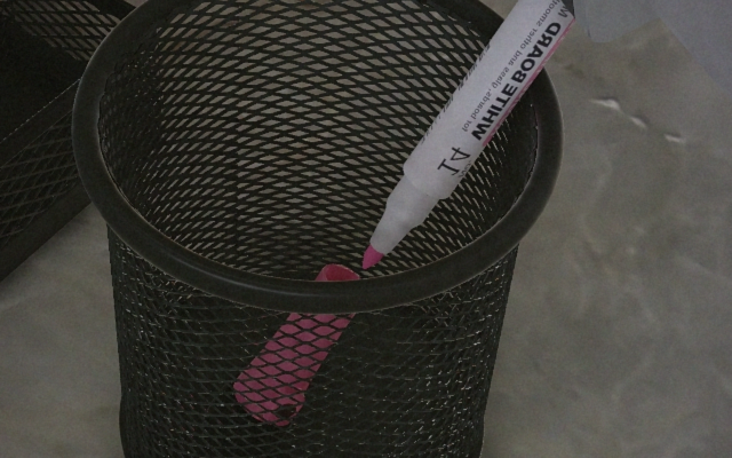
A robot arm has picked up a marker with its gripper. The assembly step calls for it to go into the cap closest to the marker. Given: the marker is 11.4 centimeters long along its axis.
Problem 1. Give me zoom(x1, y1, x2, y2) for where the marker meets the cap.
zoom(270, 110, 470, 310)
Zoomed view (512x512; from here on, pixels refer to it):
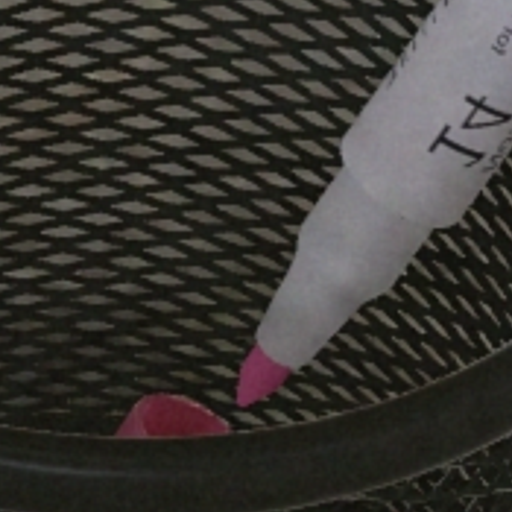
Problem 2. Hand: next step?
It's lined up and straight, so slide it straight in.
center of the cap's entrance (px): [193, 440]
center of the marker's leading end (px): [241, 403]
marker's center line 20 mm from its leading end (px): [372, 219]
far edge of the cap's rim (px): [210, 415]
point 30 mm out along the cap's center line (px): [388, 164]
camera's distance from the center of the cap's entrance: 32.8 cm
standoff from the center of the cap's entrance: 4.9 mm
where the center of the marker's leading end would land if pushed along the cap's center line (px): [210, 446]
